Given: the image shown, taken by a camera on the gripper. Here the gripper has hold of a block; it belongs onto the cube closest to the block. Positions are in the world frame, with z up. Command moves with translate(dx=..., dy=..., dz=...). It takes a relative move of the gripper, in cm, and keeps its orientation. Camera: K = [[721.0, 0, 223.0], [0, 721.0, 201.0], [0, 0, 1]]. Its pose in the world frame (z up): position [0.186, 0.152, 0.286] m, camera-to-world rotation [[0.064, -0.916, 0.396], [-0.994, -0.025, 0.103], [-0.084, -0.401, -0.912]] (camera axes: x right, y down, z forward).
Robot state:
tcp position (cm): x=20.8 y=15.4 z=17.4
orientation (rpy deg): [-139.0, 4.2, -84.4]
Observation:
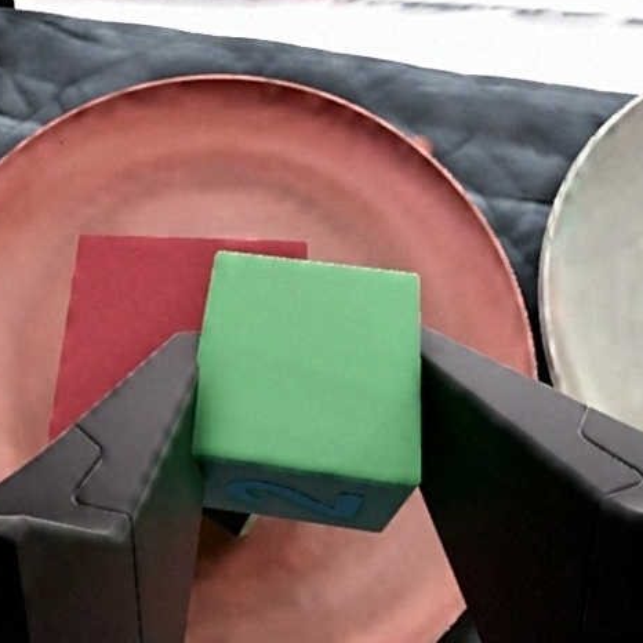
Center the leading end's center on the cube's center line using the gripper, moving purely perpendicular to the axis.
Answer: translate(dx=1.5, dy=2.3, dz=0.0)
